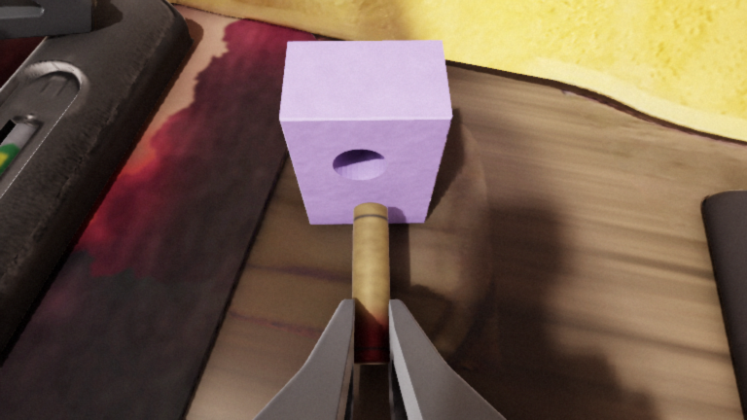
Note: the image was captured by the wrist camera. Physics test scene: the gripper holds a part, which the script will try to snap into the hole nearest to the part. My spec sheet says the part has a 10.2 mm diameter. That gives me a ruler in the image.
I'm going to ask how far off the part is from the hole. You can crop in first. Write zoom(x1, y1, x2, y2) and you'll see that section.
zoom(220, 90, 450, 320)
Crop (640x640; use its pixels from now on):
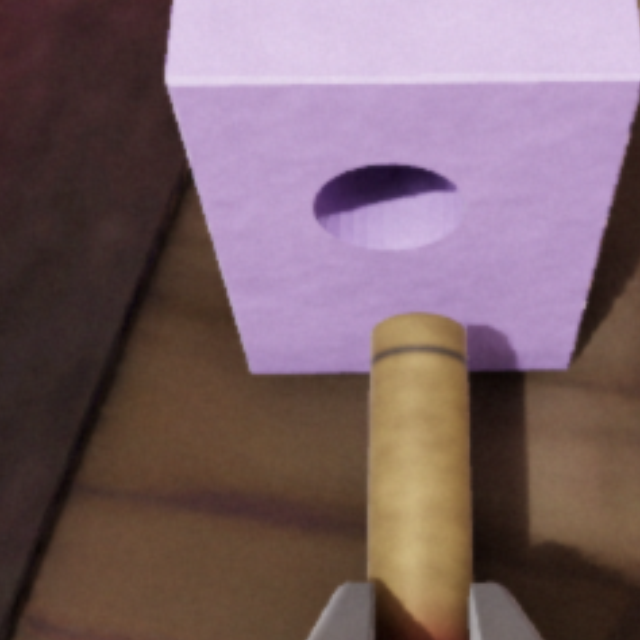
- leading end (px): (418, 320)
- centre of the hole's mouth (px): (389, 209)
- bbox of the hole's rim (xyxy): [313, 164, 466, 249]
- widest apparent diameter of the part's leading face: 94 px
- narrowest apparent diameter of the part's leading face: 39 px
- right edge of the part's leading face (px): (465, 320)
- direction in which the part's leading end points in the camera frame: [-0.01, -0.91, 0.40]
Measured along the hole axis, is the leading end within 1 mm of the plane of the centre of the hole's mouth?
no
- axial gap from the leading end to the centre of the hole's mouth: 8 mm
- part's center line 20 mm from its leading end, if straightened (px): (421, 499)
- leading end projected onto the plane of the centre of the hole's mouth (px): (417, 259)
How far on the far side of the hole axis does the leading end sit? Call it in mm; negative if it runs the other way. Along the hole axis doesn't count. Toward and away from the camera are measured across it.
10
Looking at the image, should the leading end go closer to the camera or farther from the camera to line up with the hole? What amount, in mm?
10 mm closer
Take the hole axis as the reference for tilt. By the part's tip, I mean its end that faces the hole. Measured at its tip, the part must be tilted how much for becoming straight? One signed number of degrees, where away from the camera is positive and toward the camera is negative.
+4°
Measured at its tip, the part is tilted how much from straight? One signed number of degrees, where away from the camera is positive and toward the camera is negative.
-4°
